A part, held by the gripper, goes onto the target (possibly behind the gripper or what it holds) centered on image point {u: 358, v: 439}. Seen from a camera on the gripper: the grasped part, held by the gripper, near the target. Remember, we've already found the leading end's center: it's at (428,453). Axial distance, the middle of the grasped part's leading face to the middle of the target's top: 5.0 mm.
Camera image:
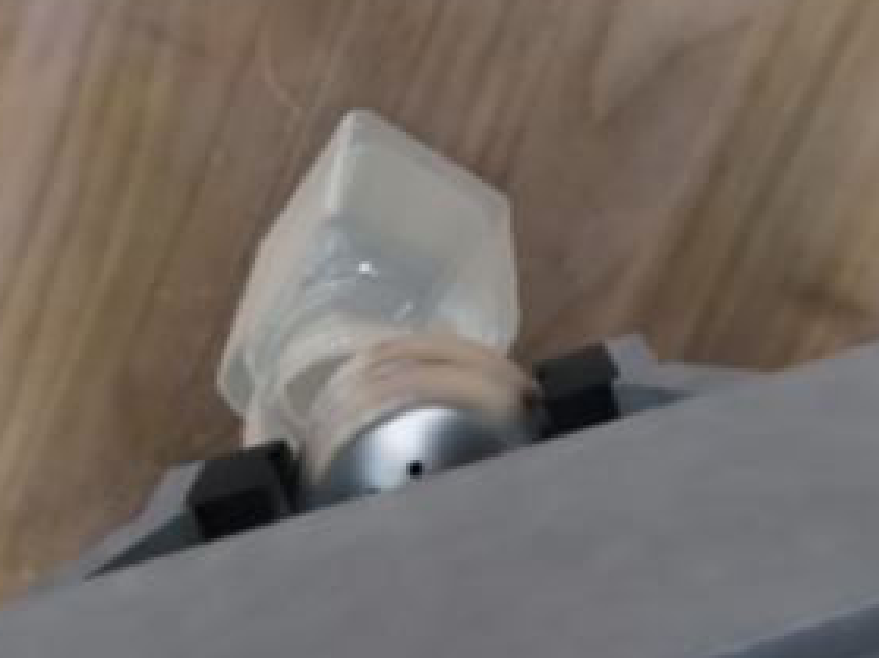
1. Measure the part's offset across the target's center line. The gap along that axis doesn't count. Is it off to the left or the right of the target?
right
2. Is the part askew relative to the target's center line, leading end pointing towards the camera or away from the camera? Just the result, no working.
away
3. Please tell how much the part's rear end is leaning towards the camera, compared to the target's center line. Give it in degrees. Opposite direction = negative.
7
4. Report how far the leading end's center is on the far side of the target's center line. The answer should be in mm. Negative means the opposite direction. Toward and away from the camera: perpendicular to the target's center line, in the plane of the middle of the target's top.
-1.0
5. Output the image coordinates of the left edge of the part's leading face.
(301,449)
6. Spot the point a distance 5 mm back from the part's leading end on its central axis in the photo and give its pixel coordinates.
(428,468)
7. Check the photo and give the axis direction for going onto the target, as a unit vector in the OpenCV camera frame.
[-0.13, -0.25, 0.96]
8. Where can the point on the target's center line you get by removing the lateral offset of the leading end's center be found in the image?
(356,457)
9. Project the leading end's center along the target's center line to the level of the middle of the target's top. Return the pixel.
(428,434)
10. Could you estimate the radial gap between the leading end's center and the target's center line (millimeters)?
9.3 mm
